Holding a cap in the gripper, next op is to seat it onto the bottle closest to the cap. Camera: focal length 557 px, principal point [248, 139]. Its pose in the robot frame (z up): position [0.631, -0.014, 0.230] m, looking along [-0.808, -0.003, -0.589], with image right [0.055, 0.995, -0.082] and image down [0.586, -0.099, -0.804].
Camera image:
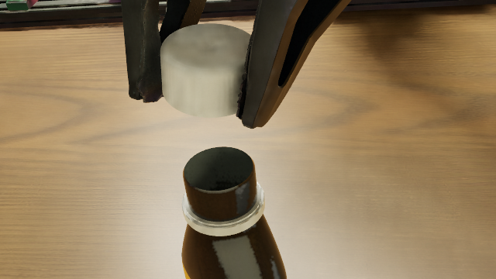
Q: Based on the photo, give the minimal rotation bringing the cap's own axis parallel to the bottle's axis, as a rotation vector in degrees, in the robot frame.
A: [6, -4, 0]
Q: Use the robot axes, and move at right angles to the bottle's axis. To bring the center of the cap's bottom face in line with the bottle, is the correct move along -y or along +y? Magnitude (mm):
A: -y, 1 mm
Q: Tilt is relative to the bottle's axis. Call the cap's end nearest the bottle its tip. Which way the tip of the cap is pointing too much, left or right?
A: It points too much to the left.
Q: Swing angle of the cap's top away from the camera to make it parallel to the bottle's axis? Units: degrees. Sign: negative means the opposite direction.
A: 4.5
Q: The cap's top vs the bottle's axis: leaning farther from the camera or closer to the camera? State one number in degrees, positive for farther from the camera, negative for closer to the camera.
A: -4.5
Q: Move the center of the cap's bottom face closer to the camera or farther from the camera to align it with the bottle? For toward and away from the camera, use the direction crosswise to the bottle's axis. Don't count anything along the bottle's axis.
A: Closer
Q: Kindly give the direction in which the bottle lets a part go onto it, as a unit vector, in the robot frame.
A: [0.00, 0.00, -1.00]
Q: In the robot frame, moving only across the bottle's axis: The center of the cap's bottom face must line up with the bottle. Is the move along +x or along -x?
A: +x
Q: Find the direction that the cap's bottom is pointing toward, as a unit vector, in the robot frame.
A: [-0.07, -0.11, -0.99]
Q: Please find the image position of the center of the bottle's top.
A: [218, 167]
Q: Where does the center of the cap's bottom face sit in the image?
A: [211, 88]
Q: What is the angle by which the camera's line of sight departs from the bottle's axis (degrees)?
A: 51.4°
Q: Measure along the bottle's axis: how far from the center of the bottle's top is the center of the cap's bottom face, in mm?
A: 30 mm
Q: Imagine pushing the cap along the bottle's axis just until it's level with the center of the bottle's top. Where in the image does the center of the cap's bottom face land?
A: [221, 163]
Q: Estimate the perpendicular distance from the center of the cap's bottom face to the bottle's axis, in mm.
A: 2 mm
